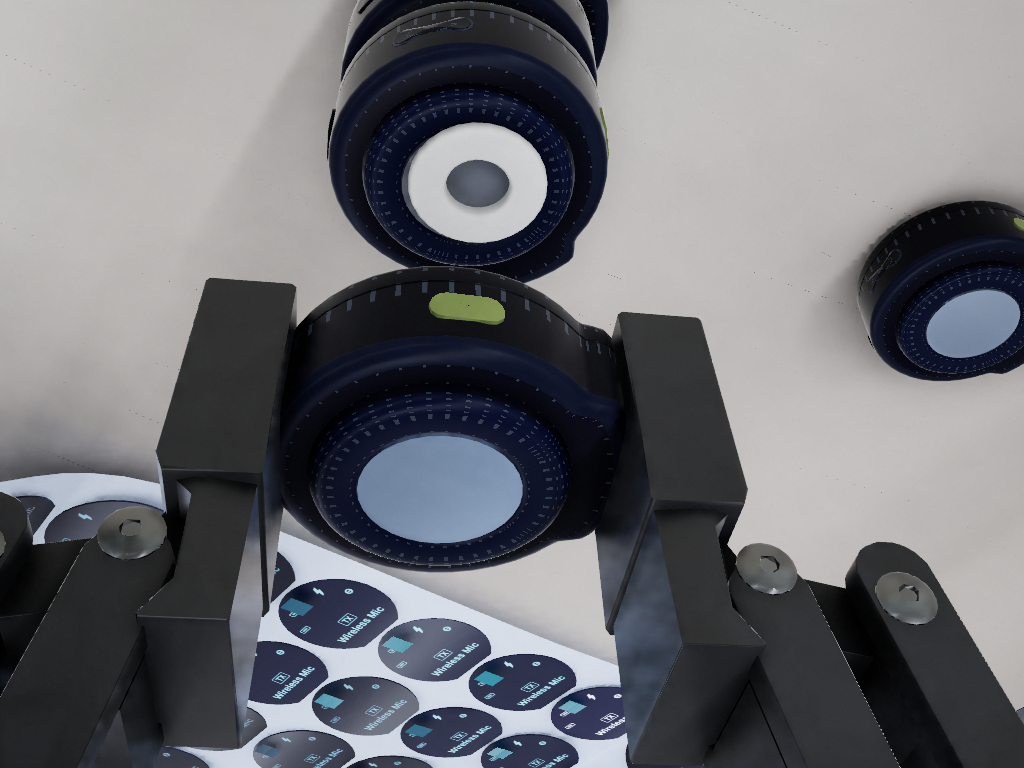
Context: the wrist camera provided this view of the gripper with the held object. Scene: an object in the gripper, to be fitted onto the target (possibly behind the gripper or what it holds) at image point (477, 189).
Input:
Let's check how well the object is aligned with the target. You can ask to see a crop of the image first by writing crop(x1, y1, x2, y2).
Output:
crop(160, 0, 670, 510)
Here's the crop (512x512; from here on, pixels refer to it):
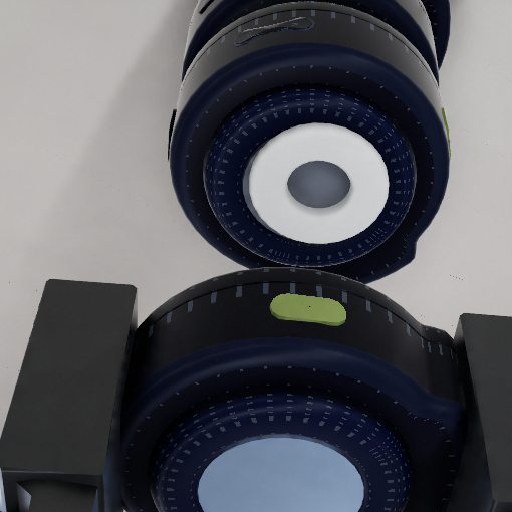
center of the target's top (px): [319, 190]
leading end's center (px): [292, 391]
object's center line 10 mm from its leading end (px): [292, 475]
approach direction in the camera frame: [-0.02, -0.70, 0.71]
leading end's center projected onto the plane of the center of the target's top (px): [296, 238]
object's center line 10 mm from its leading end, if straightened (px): [290, 475]

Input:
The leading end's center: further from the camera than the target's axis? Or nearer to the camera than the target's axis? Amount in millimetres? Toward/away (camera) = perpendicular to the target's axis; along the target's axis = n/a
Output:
further, 6.1 mm

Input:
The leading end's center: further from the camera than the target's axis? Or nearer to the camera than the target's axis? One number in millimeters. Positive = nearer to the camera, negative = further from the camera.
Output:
-6.1

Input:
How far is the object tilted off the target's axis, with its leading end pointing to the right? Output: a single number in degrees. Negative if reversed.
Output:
-1

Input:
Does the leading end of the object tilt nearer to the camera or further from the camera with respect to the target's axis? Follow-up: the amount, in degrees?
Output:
0°
